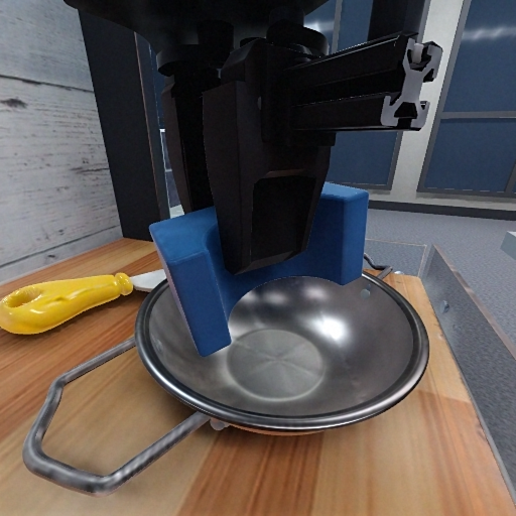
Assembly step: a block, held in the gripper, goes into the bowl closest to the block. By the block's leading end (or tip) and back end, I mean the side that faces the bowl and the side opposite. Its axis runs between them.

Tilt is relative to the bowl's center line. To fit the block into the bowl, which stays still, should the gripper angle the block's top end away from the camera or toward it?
Angle the top end 6.7 degrees away from the camera.

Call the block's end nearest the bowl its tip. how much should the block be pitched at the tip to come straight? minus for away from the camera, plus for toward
+6.7°

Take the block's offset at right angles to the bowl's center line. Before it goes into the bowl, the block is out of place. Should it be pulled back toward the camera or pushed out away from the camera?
Pushed out
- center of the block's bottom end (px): (268, 290)
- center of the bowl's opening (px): (278, 299)
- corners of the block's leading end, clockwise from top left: (175, 302), (309, 247), (365, 278), (201, 361)
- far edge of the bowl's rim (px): (279, 252)
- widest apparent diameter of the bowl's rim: 270 px
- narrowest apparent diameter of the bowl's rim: 160 px
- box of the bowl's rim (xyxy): [148, 252, 416, 413]
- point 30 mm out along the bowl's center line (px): (282, 220)
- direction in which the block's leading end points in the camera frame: [0.14, 0.86, 0.49]
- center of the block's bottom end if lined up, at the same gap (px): (279, 284)
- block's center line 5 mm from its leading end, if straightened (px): (269, 277)
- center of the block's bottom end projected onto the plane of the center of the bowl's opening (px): (268, 305)
